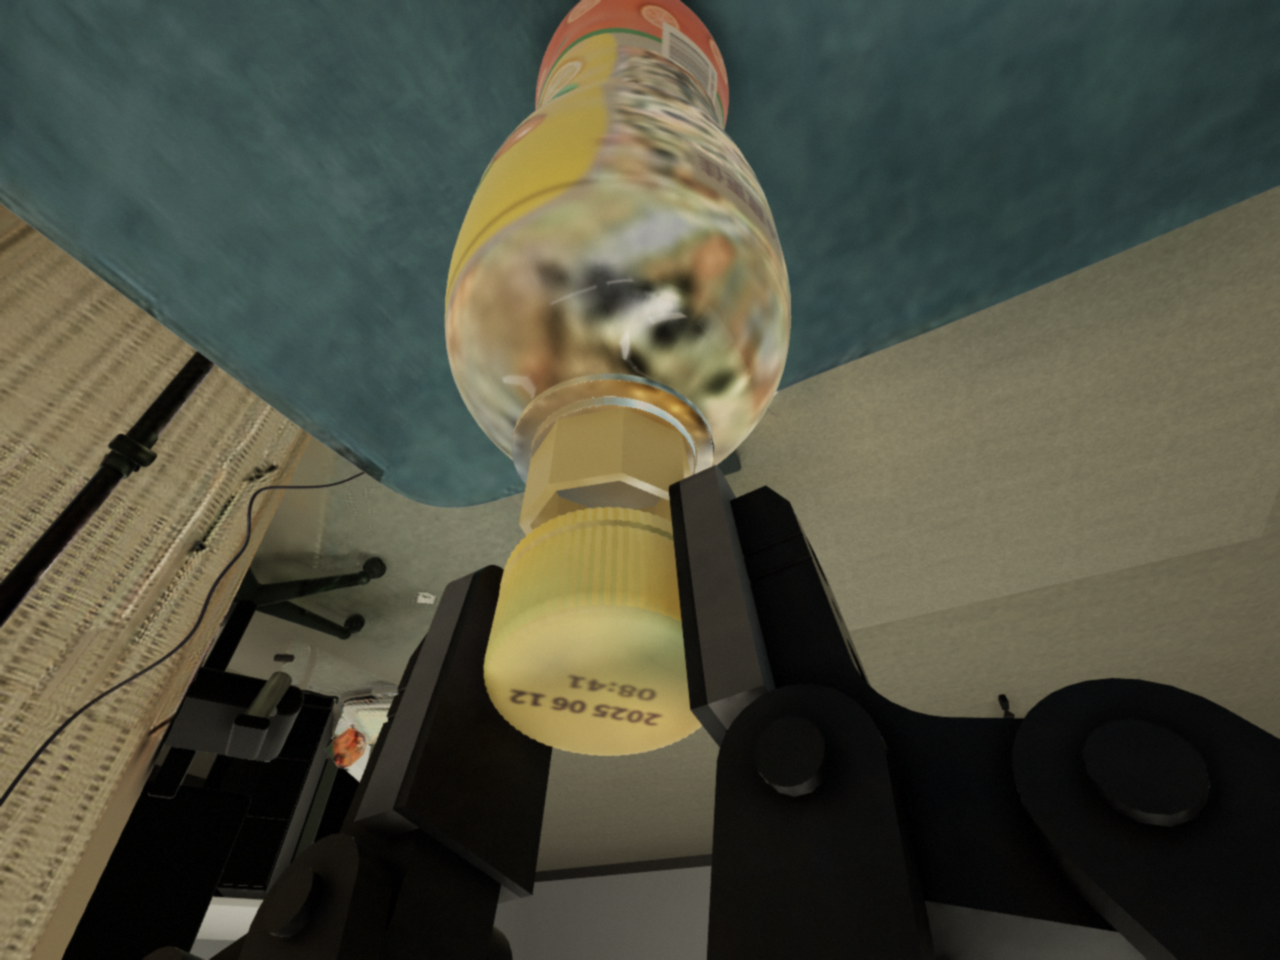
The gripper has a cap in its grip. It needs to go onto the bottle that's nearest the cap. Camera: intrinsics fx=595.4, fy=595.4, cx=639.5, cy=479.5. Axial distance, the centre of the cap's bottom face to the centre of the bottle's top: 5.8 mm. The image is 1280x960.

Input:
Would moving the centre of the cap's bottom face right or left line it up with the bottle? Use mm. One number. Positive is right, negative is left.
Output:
-0.6
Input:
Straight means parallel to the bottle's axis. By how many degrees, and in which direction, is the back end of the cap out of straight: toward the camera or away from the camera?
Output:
13°, toward the camera
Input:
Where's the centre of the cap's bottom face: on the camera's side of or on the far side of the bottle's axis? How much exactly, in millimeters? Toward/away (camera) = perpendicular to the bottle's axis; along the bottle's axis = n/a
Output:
far side, 6.2 mm
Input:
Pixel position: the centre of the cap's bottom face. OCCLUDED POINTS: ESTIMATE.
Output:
(610, 591)
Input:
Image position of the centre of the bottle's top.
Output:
(609, 533)
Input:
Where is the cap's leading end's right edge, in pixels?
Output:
(716, 595)
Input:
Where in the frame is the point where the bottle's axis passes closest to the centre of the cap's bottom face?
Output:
(607, 567)
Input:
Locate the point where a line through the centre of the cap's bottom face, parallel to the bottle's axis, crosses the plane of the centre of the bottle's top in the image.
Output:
(612, 558)
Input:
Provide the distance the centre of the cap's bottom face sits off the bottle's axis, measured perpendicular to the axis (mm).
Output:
6.2 mm
